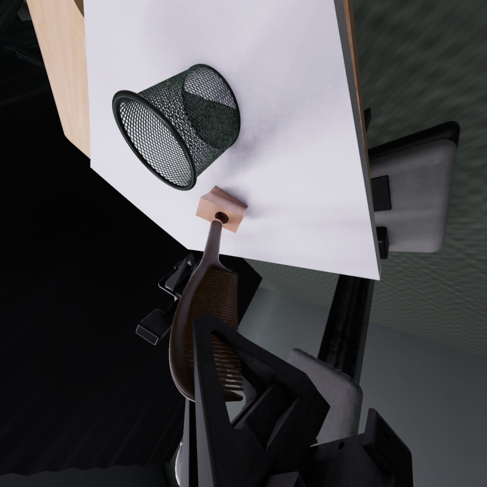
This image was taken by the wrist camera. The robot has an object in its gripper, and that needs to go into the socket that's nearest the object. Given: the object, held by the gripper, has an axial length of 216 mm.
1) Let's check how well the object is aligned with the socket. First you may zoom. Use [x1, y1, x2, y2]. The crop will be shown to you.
[160, 180, 260, 280]
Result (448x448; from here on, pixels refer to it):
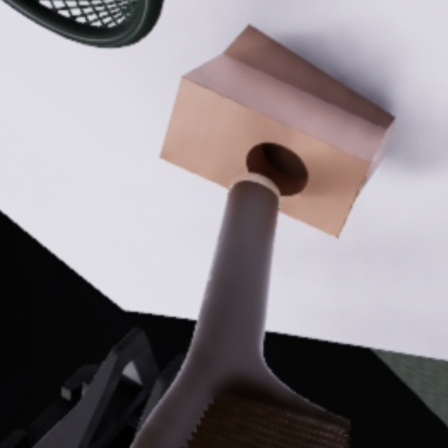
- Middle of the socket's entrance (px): [277, 169]
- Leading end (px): [256, 188]
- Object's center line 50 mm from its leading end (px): [243, 258]
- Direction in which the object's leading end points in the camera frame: [-0.06, -0.55, 0.84]
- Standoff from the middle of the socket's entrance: 13.4 mm
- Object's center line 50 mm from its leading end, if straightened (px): [209, 245]
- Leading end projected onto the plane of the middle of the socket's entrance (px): [266, 176]
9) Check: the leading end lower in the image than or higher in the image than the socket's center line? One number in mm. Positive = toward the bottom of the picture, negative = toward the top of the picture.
3.0
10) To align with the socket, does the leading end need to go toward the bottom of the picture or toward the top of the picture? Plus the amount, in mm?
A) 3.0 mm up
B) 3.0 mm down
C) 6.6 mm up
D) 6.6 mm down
A
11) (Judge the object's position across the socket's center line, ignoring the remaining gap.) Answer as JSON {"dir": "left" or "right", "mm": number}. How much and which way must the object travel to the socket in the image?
{"dir": "right", "mm": 4.6}
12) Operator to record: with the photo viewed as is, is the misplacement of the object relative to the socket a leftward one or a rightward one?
Leftward
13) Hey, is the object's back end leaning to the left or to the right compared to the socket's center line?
Right
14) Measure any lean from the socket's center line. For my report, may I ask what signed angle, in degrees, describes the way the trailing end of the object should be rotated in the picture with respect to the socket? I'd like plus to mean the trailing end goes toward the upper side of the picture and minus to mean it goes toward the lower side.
+4.8°
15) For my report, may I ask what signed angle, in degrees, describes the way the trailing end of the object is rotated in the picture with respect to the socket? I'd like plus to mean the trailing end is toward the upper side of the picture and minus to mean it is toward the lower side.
-4.8°
